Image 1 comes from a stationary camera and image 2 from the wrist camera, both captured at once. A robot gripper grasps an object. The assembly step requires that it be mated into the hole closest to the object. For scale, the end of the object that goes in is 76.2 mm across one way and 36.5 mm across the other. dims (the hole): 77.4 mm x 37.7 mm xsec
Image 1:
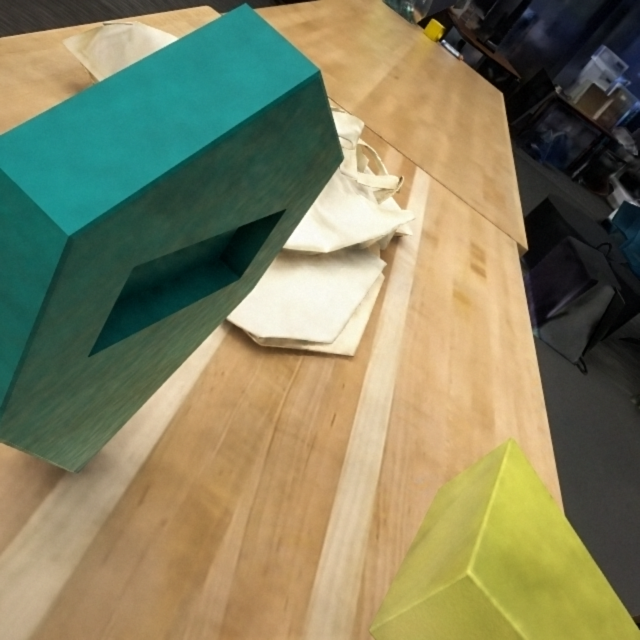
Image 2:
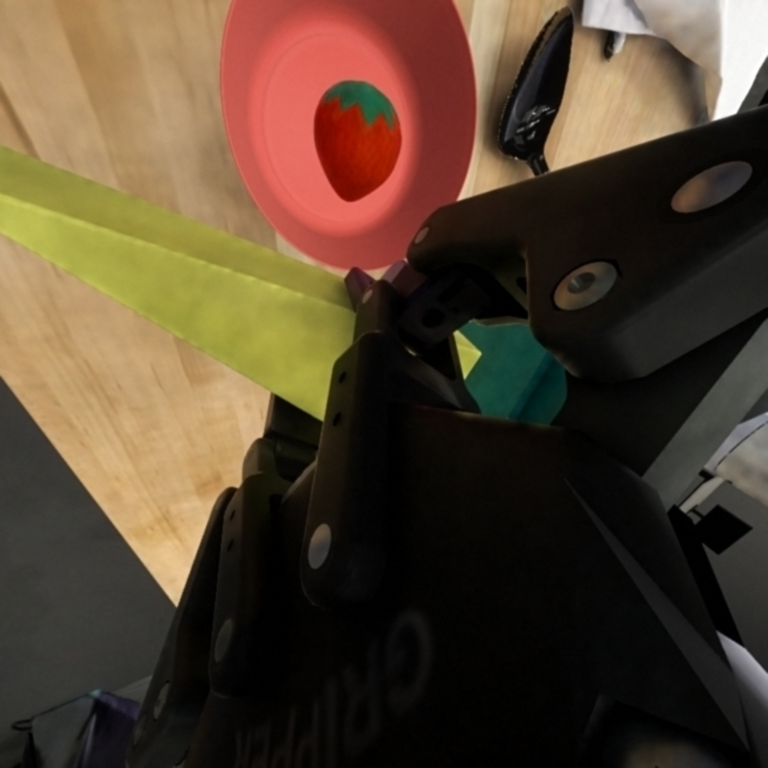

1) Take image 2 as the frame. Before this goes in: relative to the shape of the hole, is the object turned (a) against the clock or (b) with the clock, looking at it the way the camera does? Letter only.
b

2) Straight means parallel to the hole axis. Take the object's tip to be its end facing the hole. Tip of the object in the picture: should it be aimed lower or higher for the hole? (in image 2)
higher
